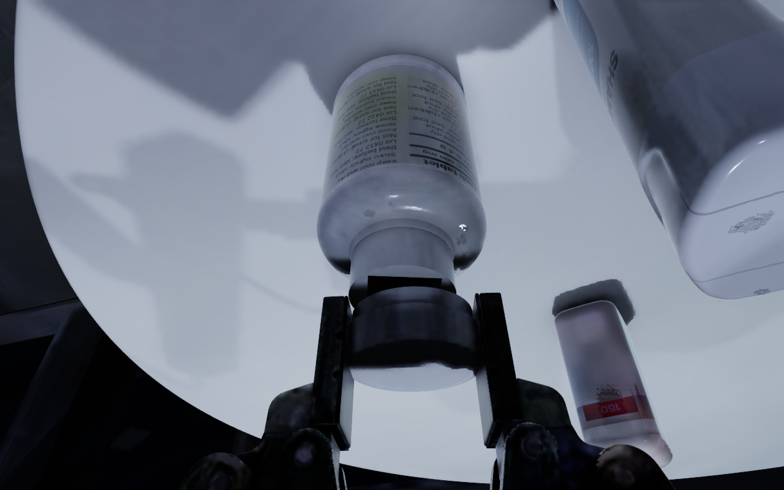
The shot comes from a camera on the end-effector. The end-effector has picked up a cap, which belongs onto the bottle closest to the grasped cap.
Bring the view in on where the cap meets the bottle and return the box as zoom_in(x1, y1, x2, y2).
zoom_in(330, 200, 560, 430)
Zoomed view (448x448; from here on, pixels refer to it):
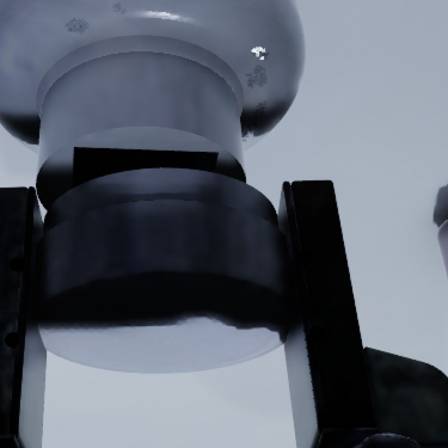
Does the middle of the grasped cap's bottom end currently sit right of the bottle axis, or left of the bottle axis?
Right
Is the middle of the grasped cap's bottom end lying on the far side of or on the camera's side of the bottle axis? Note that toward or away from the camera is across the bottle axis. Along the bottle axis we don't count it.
Far side
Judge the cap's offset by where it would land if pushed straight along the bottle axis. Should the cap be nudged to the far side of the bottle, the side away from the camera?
No
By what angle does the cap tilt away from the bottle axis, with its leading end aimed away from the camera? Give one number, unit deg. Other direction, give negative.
-3
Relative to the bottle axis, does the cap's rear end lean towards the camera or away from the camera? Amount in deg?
Away, 3°
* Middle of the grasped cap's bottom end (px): (160, 228)
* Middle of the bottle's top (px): (141, 189)
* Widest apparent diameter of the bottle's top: 211 px
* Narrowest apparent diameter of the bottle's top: 116 px
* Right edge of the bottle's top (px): (247, 187)
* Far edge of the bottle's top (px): (142, 243)
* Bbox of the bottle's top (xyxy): [36, 126, 247, 242]
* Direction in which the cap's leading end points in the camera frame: [-0.01, -0.81, 0.59]
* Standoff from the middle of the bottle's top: 2.8 mm
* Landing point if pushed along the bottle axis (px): (159, 212)
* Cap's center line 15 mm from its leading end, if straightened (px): (162, 317)
